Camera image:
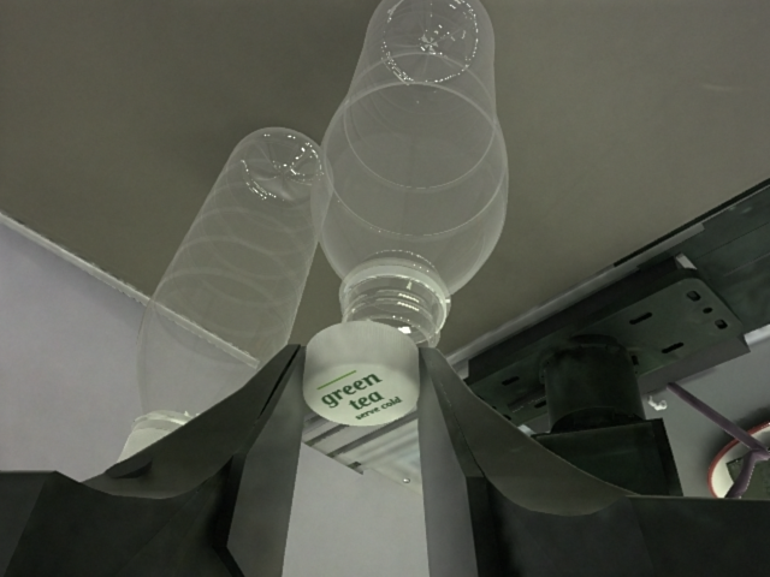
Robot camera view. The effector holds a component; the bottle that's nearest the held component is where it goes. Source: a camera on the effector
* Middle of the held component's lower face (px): (362, 357)
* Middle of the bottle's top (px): (388, 346)
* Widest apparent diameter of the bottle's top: 92 px
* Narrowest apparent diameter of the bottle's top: 58 px
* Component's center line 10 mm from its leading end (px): (361, 389)
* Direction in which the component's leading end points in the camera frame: [0.00, -0.72, 0.70]
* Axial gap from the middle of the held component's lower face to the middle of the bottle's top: 3.1 mm
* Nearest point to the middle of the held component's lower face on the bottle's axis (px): (387, 355)
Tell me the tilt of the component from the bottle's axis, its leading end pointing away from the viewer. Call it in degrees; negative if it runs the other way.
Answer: 0
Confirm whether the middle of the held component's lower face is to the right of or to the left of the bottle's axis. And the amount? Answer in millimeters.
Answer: 6.4 mm left
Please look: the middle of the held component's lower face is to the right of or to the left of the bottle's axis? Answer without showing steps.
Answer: Left
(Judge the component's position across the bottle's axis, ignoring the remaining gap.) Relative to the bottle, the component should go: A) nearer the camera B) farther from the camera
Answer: A
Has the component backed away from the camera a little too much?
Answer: Yes
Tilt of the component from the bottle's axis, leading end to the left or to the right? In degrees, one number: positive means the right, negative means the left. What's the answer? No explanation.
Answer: -7
